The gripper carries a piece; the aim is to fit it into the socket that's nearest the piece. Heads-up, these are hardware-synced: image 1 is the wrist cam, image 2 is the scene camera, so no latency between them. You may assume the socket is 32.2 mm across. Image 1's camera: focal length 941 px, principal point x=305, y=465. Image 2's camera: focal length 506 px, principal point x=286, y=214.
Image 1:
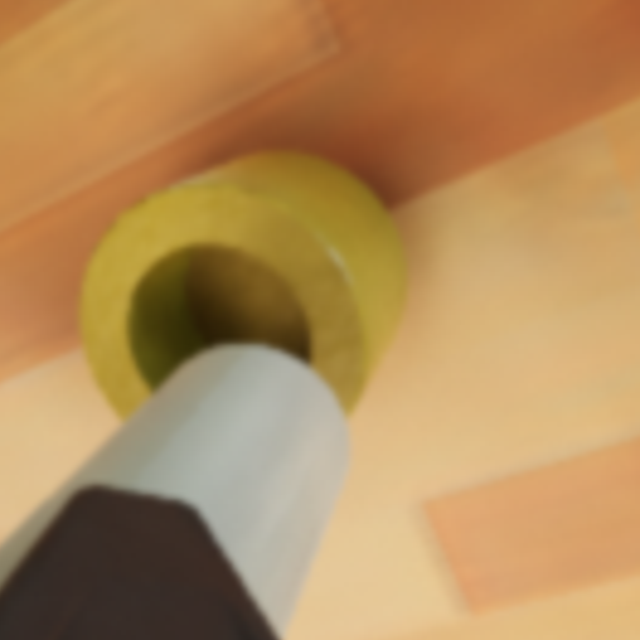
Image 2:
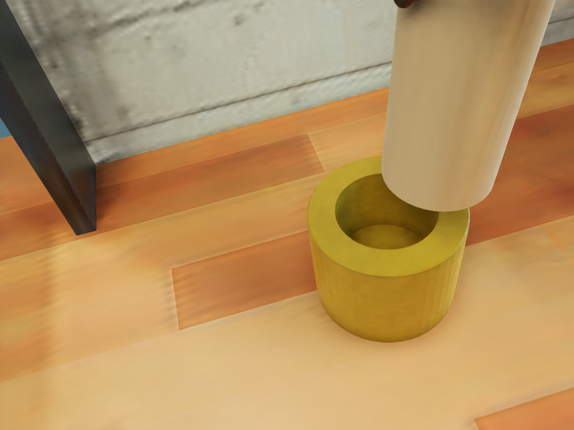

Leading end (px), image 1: x=251, y=441
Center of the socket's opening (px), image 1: x=217, y=341
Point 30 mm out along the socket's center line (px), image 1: x=143, y=406
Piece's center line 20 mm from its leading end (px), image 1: x=210, y=503
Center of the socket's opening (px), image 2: x=386, y=208
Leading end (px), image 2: x=436, y=171
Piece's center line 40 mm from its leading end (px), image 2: x=466, y=32
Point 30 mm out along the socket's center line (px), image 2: x=388, y=135
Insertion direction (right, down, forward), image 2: [0.12, 0.66, 0.74]
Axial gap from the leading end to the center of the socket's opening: 23.4 mm
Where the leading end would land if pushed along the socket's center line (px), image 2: x=429, y=227
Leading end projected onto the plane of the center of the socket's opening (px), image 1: x=294, y=385

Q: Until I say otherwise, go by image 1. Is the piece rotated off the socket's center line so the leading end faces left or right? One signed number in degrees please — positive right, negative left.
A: -3

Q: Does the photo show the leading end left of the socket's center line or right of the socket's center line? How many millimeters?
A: Right, 13.2 mm

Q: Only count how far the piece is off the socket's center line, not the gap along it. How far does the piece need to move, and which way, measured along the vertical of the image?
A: 6.5 mm toward the top

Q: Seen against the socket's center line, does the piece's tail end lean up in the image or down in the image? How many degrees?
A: Up, 1°

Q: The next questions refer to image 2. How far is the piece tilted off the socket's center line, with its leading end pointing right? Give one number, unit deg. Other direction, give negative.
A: -3

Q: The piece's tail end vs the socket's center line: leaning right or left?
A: Right

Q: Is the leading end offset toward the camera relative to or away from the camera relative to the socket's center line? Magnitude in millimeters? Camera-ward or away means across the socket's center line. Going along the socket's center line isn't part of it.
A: Toward, 6.3 mm
